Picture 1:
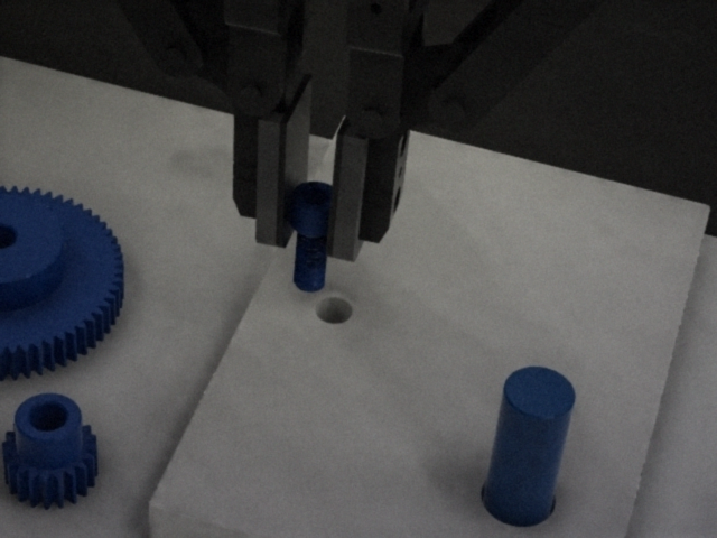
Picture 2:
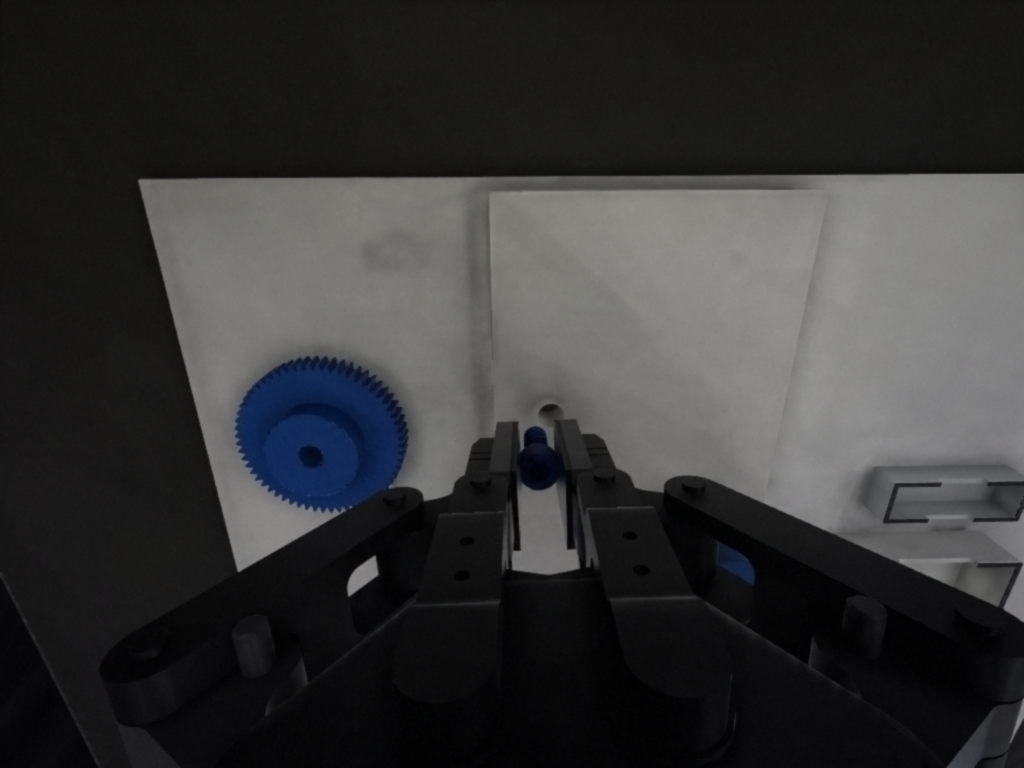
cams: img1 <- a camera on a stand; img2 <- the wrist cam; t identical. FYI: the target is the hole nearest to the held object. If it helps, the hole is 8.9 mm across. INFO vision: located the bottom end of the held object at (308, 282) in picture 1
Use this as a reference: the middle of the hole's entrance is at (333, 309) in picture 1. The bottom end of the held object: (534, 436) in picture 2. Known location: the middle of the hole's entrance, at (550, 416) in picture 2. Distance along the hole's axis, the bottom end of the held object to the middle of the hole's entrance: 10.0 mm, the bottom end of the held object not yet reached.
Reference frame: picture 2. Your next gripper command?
Swing the held object's rear end 5° away from the viewer, pivoting on its leading end. Move the held object 7 mm to the right and 2 mm toward the viewer. Then slide it straight in.
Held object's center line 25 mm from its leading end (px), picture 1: (316, 201)
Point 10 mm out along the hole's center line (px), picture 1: (336, 281)
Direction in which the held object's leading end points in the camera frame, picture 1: [-0.09, 0.78, 0.63]
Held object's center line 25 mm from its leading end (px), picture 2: (539, 470)
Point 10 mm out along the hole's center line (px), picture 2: (553, 428)
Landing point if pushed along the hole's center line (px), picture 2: (533, 423)
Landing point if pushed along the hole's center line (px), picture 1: (306, 311)
